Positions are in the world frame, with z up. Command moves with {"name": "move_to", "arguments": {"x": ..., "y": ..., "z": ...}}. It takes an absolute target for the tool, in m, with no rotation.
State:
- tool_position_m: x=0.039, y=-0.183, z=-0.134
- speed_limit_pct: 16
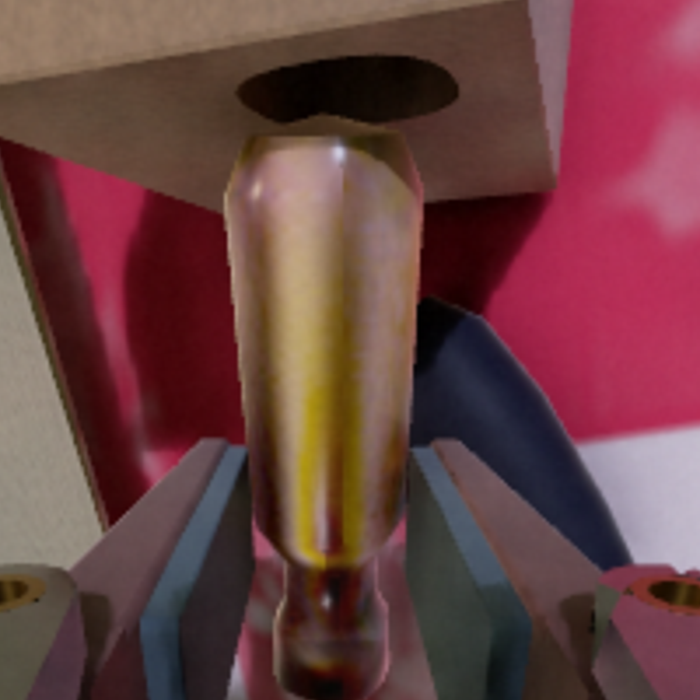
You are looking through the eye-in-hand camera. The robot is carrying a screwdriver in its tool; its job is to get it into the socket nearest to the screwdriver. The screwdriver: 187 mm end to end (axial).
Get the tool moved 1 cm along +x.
{"name": "move_to", "arguments": {"x": 0.049, "y": -0.183, "z": -0.134}}
